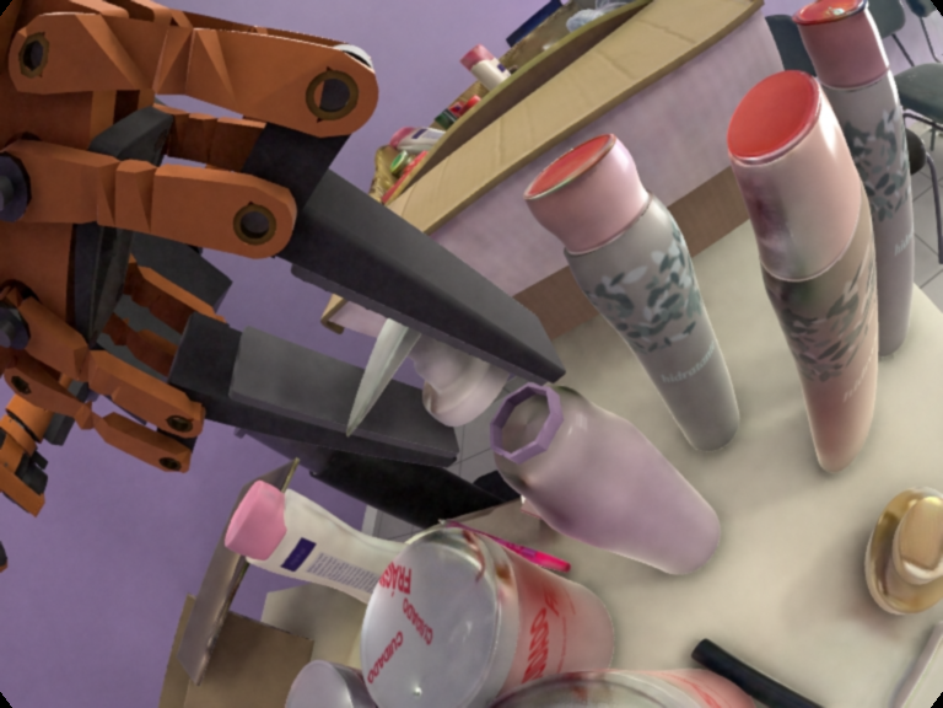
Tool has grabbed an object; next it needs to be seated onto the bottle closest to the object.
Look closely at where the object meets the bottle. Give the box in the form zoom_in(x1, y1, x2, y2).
zoom_in(350, 270, 650, 570)
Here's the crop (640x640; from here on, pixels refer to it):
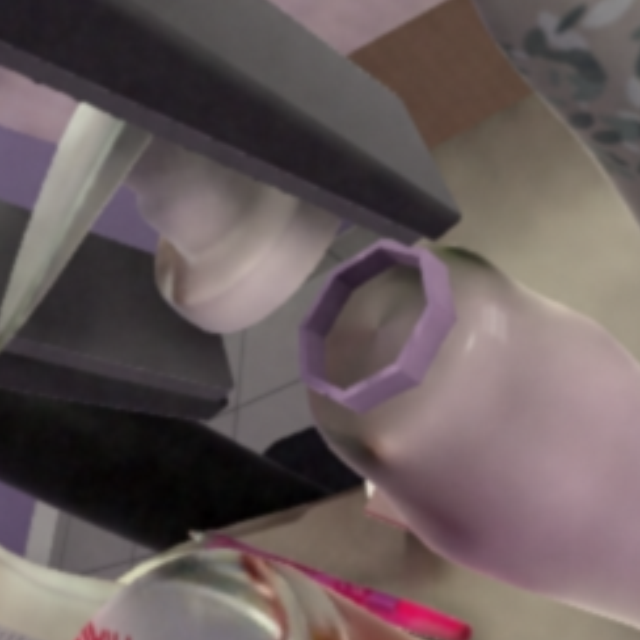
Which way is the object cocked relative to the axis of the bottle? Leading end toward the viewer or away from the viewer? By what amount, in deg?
1 degree toward
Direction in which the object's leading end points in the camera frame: [0.73, 0.52, 0.45]
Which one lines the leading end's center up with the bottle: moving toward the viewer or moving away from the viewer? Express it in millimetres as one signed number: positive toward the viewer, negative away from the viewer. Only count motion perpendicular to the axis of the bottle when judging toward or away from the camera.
0
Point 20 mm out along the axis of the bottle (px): (266, 244)
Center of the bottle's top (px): (361, 315)
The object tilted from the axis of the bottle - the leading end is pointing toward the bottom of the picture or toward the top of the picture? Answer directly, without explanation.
Up
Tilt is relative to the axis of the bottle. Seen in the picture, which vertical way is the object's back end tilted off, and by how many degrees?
Down, 3°
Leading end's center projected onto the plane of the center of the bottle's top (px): (369, 306)
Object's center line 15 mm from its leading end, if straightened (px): (184, 165)
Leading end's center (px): (268, 229)
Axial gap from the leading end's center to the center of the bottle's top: 21 mm
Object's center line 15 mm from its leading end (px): (179, 169)
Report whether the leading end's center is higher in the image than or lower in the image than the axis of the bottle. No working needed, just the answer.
Higher
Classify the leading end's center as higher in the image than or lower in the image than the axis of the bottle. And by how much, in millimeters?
2 mm higher
